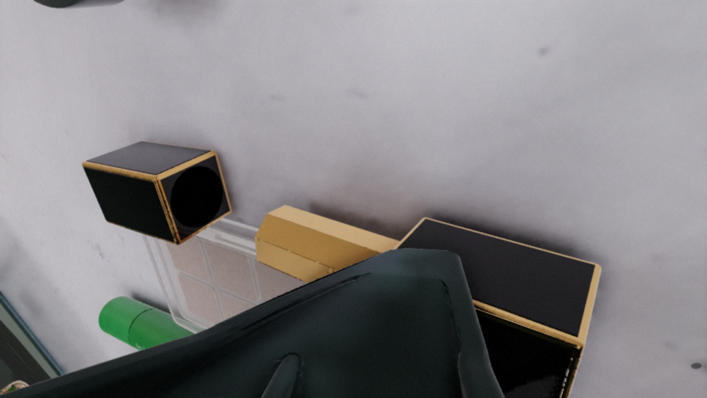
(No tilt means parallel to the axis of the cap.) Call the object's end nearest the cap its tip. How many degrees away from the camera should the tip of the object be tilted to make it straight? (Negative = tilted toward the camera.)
-2°

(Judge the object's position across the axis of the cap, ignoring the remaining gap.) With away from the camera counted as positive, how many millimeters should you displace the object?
-2.7 mm

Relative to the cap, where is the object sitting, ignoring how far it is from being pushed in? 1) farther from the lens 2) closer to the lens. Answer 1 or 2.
1

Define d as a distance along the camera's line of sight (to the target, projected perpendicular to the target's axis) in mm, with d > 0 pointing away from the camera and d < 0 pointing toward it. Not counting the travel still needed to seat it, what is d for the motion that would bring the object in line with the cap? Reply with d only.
-2.7

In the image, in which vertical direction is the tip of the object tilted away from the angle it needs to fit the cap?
Up

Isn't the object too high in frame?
No

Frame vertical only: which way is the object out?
Toward the bottom

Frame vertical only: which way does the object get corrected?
Toward the top
